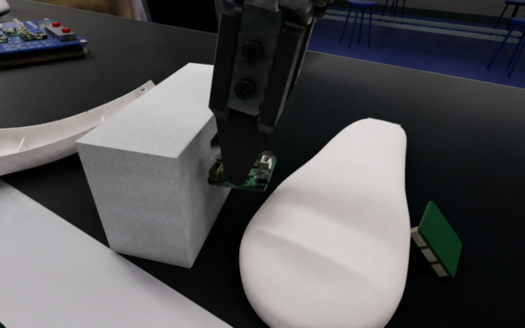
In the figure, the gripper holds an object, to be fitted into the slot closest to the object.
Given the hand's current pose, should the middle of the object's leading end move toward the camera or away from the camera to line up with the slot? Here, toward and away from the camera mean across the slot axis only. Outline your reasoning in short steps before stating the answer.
Leading end at [217, 161], slot at [221, 136]
Gap along the axis ≈ 3.1 mm
Pushed straight in, it lands at [209, 160]
Its miss has a component of 8.0 px toward the camera
Scale that way ≈ 0.73 px/mm
Offset = 8.0 / 0.73 = 11.0 mm
=> away
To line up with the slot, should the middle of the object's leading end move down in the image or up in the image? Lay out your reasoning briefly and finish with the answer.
Leading end at [217, 161], slot at [221, 136]
Gap along the axis ≈ 3.1 mm
Pushed straight in, it lands at [209, 160]
Its miss has a component of 24.8 px down in the image
Scale that way ≈ 2.31 px/mm
Offset = 24.8 / 2.31 = 10.7 mm
=> up
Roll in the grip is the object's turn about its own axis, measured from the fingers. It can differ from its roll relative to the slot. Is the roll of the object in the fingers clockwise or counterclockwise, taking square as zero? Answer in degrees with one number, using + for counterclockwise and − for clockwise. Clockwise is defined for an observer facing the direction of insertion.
1
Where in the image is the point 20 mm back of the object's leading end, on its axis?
[264, 167]
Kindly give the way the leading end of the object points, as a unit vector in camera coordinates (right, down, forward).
[-0.97, -0.13, 0.20]
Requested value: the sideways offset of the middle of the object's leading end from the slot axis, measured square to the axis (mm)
15.3 mm
